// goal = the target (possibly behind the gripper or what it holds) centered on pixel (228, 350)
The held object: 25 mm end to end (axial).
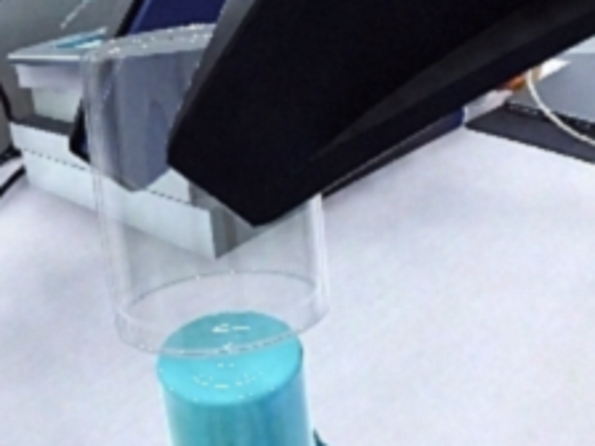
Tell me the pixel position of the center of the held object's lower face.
(221, 308)
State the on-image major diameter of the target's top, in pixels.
150 px
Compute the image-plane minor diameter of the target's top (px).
94 px
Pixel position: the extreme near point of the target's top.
(235, 402)
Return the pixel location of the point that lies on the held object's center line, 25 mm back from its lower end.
(191, 38)
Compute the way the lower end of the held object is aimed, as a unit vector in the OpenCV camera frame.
[0.07, 0.91, 0.40]
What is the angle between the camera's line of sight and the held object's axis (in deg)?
68 degrees
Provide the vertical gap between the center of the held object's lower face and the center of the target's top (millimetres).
3.9 mm
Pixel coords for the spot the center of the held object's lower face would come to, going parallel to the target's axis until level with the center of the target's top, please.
(225, 340)
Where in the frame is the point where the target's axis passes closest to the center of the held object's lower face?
(224, 318)
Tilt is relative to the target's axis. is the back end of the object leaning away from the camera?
yes
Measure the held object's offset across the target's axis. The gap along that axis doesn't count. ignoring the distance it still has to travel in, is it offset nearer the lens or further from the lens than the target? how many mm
further from the lens, 1.7 mm
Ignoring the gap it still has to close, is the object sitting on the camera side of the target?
No
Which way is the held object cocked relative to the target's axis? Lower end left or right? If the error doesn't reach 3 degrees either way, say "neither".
neither
